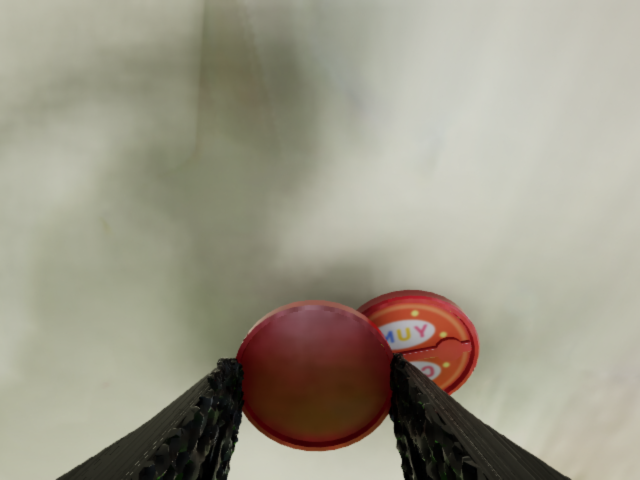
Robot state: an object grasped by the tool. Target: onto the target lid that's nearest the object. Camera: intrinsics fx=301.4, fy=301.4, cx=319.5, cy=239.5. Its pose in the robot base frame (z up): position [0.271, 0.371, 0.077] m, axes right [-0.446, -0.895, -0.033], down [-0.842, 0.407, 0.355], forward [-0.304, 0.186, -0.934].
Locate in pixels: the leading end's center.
(315, 373)

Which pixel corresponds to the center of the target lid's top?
(408, 357)

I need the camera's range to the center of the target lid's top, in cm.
11.9 cm

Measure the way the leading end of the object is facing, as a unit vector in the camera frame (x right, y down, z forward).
[0.02, -0.20, 0.98]

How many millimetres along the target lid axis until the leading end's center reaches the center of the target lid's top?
12.0 mm

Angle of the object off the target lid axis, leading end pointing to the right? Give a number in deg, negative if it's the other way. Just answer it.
-2

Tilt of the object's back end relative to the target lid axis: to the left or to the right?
Right

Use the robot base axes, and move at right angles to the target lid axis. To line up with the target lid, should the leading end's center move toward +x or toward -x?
-x

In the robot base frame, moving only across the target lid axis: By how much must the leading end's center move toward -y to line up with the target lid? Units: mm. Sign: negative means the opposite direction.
27.3

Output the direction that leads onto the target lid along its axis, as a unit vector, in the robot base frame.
[0.00, 0.00, -1.00]

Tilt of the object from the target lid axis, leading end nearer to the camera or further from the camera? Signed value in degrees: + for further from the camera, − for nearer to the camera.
9

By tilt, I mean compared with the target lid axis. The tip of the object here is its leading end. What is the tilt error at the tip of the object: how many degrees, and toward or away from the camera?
9° away from the camera

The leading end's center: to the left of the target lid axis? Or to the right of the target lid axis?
Left

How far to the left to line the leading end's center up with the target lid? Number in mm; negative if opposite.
-31.3

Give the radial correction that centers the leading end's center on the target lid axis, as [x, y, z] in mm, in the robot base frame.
[-17.8, -27.3, 0.0]

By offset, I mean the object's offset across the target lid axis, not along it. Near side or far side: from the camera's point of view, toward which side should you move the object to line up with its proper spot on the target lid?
Far side
